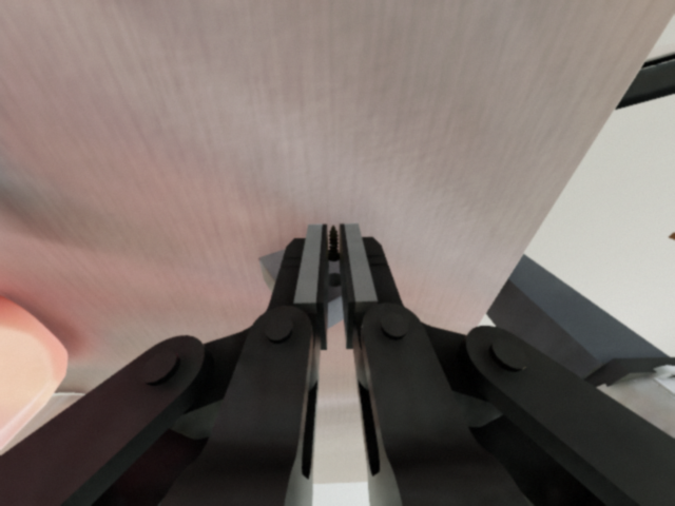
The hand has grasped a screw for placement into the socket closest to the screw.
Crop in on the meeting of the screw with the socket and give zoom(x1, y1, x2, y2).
zoom(240, 190, 380, 330)
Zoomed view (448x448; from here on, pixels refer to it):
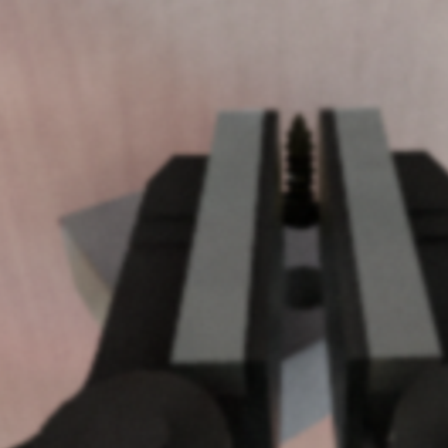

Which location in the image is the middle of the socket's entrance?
[302, 287]

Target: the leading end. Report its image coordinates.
[300, 220]

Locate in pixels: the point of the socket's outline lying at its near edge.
[302, 310]

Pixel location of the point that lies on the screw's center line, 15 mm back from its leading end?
[298, 110]

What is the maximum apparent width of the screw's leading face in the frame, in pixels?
49 px

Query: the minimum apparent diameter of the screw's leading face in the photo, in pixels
26 px

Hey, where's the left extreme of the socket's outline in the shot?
[269, 287]

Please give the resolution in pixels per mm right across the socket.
6.8

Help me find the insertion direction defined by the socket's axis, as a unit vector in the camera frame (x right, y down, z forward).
[0.00, 0.83, 0.56]

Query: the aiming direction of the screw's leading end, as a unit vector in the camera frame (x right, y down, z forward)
[0.01, 0.86, 0.51]

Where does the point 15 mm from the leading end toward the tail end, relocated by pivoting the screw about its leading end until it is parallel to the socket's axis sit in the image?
[300, 113]

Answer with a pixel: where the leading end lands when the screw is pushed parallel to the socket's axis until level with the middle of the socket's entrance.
[301, 312]

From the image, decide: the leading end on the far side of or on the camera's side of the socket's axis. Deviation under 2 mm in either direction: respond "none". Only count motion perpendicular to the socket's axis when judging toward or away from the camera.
Camera's side

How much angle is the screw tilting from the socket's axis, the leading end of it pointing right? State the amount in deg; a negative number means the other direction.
1
